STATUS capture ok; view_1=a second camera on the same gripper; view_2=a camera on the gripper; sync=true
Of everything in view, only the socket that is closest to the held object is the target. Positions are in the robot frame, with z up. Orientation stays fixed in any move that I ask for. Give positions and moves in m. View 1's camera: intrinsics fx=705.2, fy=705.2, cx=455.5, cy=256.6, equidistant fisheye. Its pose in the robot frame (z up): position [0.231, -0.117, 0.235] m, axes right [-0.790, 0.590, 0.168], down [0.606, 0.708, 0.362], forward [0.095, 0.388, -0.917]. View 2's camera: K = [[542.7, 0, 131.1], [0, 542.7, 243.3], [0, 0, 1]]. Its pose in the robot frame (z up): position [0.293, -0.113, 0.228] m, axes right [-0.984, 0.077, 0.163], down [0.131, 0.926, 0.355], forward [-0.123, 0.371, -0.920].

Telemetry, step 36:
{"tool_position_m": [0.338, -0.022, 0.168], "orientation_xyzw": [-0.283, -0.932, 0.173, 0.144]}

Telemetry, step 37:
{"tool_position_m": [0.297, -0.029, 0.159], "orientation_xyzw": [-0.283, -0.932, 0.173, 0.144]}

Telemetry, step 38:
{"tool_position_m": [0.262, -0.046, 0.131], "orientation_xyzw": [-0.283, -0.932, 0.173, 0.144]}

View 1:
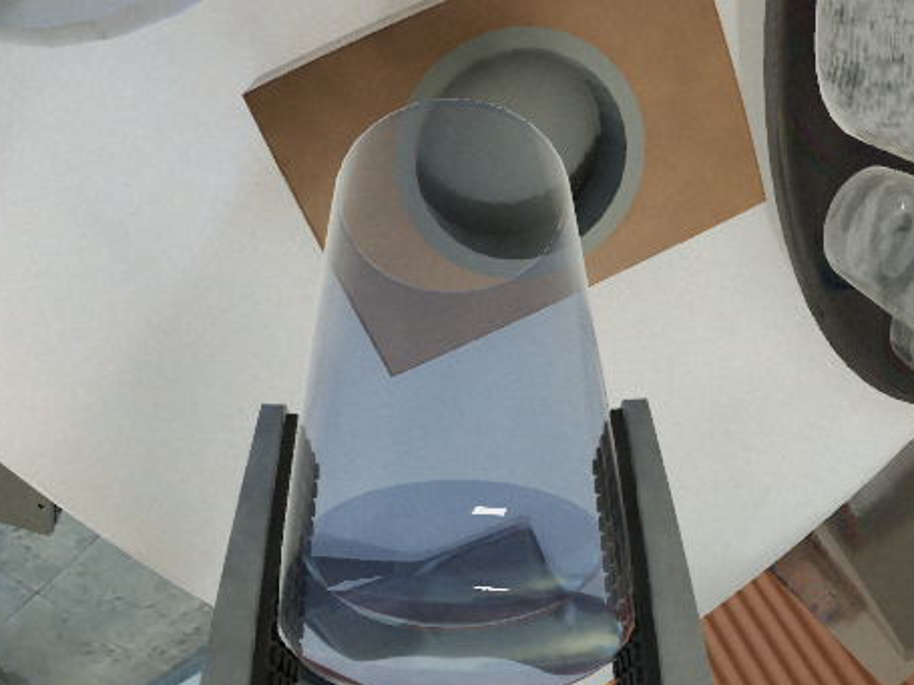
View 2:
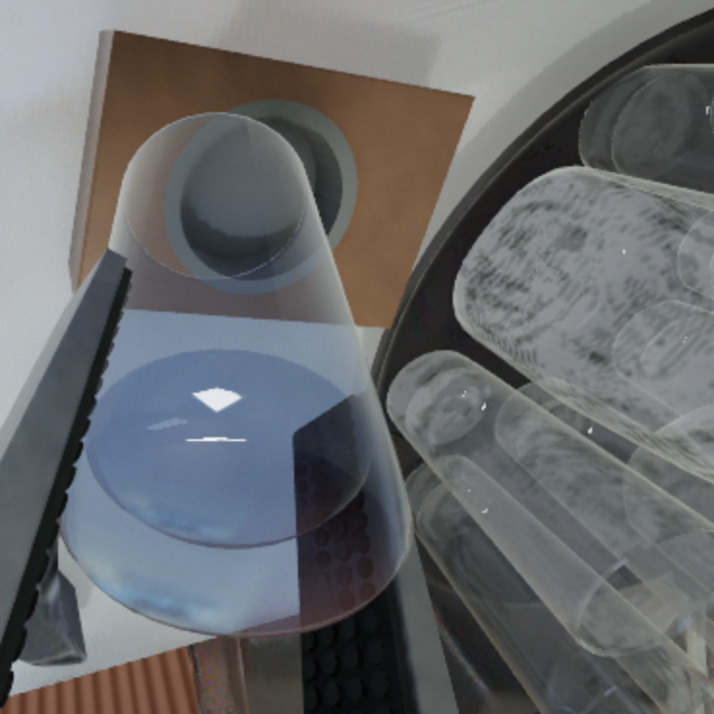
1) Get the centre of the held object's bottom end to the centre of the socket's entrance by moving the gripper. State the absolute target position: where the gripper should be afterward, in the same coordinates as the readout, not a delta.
[0.238, -0.038, 0.116]

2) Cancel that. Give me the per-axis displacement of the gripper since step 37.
[-0.035, -0.017, -0.028]

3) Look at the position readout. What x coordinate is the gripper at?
0.262

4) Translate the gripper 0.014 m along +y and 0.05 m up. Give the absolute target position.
[0.262, -0.032, 0.181]
